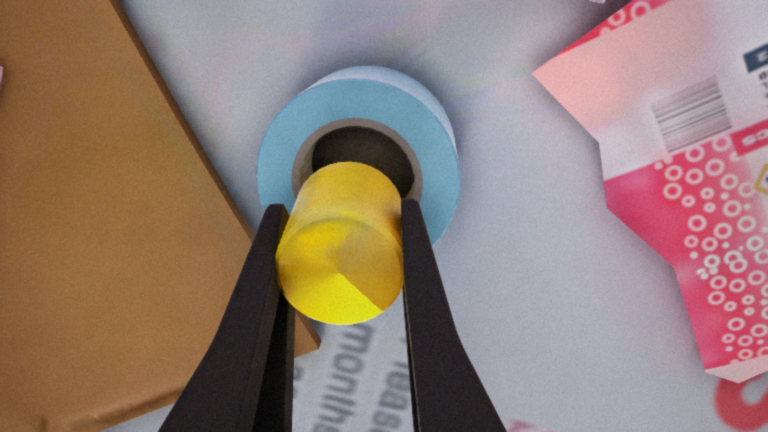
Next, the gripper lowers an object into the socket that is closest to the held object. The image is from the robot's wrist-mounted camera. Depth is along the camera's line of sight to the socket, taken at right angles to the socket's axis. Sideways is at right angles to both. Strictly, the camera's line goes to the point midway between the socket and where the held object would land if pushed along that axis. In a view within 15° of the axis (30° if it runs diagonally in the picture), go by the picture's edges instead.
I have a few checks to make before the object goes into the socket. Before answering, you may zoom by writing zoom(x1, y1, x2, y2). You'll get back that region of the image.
zoom(260, 50, 500, 290)
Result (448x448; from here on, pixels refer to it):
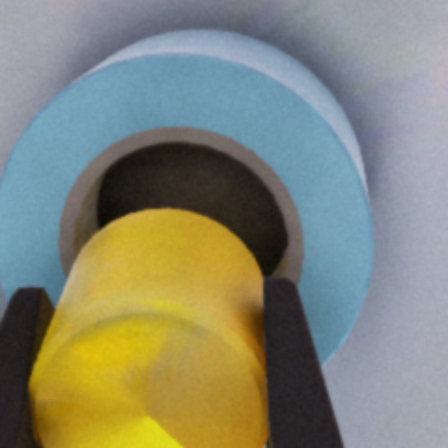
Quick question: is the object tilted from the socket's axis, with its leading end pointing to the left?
Yes
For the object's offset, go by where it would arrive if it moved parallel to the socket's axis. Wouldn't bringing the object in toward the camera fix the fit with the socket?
Yes
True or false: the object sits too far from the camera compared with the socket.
True
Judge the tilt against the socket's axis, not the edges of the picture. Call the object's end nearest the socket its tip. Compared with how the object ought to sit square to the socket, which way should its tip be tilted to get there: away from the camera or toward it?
Away from the camera
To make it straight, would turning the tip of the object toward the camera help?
No
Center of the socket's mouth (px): (180, 249)
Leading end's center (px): (166, 303)
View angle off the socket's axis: 18°
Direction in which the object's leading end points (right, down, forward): [0.01, -0.41, 0.91]
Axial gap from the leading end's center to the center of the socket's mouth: 2.6 mm
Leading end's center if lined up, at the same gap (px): (177, 255)
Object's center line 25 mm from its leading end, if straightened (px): (135, 382)
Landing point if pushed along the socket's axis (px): (169, 296)
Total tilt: 6°
